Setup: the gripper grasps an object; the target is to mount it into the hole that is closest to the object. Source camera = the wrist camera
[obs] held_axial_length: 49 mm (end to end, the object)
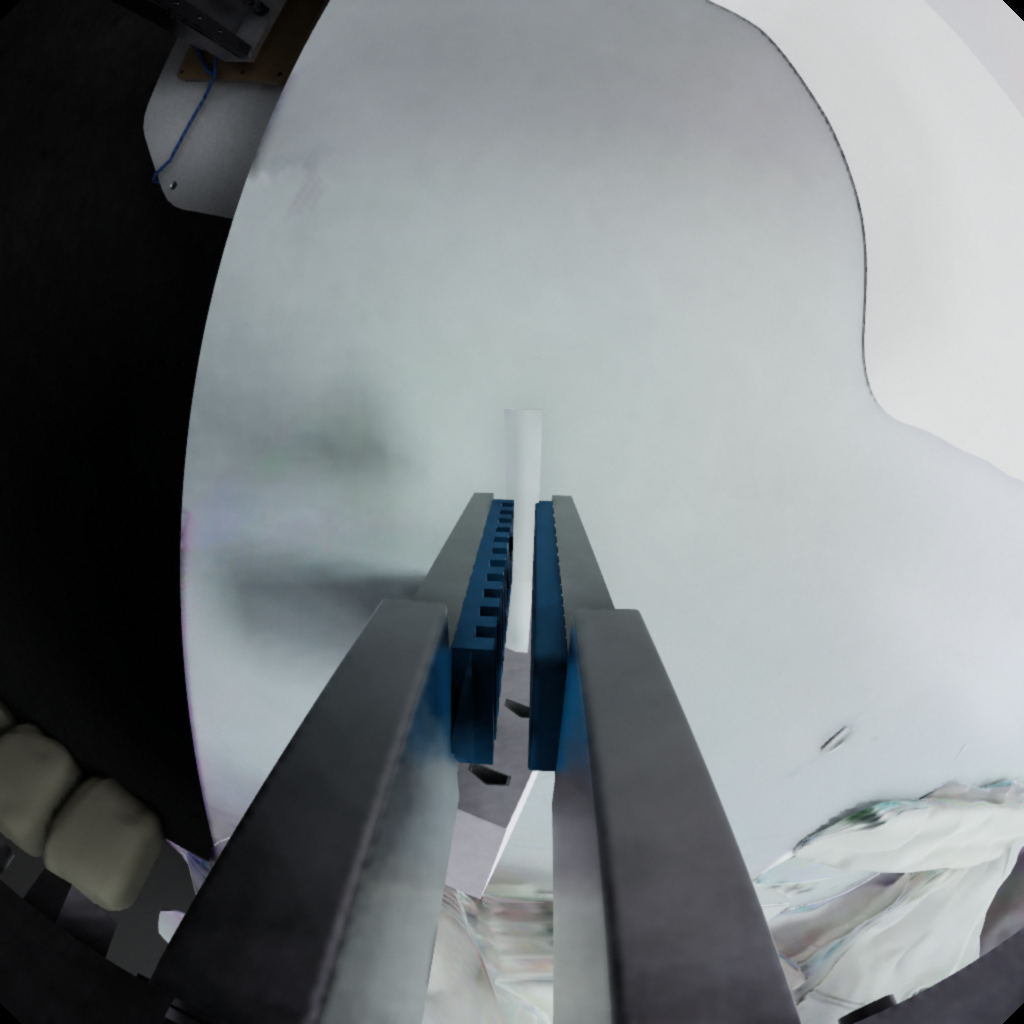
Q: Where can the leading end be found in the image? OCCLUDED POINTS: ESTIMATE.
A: [516, 649]
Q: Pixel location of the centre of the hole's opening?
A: [521, 710]
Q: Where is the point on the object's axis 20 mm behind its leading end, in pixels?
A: [518, 562]
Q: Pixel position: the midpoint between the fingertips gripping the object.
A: [521, 538]
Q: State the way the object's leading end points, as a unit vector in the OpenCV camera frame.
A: [-0.02, 0.94, 0.33]
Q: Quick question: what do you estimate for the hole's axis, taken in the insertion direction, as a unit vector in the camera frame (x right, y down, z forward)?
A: [-0.17, 0.90, 0.41]
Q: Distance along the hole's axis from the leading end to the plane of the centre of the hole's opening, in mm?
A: 16.0 mm
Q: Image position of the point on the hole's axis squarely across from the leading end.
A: [536, 659]
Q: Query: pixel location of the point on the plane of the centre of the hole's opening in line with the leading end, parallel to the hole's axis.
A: [504, 701]
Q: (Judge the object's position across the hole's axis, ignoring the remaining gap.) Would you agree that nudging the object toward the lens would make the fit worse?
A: No
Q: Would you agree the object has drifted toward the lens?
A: No
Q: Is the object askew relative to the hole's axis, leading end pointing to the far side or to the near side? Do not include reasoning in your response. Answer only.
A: near side
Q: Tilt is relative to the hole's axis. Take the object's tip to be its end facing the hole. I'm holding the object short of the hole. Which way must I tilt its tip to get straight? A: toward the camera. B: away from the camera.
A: B
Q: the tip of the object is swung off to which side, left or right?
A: right
